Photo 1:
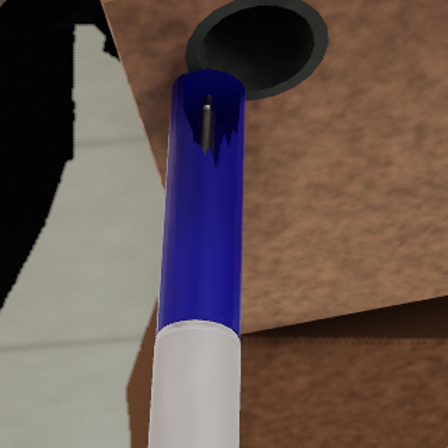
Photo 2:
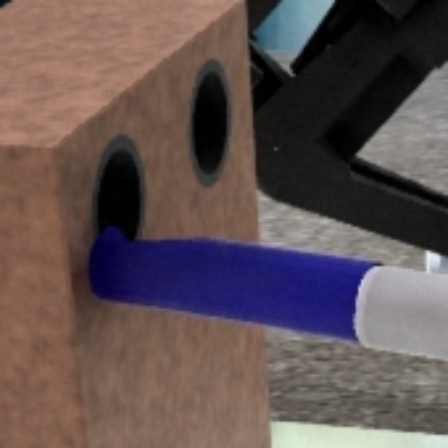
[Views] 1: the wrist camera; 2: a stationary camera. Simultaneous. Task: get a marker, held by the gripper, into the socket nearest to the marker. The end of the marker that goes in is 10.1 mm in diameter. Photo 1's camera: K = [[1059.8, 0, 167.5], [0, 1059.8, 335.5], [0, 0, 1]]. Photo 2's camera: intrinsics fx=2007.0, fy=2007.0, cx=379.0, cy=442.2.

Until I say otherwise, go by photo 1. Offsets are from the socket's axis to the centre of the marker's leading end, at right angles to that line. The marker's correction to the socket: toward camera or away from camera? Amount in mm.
Toward camera, 5 mm.
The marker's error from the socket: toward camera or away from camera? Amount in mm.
Away from camera, 5 mm.
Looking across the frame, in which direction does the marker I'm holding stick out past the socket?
To the left.
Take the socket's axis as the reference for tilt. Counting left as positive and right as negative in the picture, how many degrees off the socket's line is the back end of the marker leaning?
9°
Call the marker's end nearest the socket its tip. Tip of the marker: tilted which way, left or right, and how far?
9° to the right
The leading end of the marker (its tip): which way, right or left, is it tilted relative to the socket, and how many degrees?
Right, 9°
